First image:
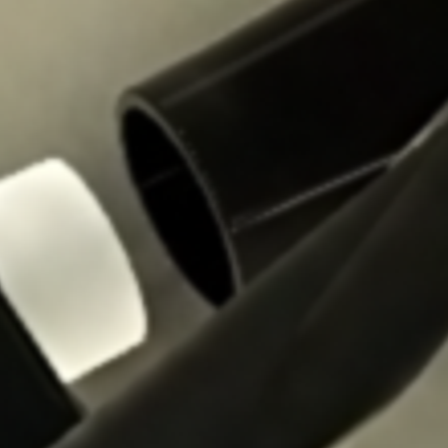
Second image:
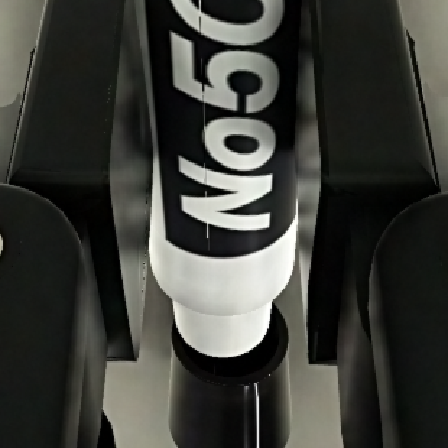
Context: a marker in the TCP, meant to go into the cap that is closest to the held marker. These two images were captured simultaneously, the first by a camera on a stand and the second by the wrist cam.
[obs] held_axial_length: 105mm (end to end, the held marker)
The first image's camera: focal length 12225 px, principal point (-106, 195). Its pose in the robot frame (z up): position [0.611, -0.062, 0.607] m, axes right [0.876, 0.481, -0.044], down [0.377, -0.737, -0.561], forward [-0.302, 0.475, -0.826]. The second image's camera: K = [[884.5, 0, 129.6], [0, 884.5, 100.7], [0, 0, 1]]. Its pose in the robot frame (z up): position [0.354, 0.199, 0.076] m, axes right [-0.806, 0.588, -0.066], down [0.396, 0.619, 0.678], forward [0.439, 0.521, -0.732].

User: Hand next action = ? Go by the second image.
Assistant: Shift the marker 1.0 mm to the right and 1.5 mm further from the camera. Then guide it straight in.
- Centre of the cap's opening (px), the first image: (178, 208)
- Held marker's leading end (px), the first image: (94, 251)
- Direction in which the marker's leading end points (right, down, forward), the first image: [0.87, -0.43, 0.25]
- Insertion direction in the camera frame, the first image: [0.87, -0.42, 0.25]
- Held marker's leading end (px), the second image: (222, 315)
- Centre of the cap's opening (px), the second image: (229, 332)
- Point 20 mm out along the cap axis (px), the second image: (229, 239)
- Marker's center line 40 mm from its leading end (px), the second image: (219, 82)
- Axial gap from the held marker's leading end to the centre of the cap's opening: 6.3 mm
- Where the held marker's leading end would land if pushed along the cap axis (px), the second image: (222, 342)
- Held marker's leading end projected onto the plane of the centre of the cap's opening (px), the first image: (186, 205)
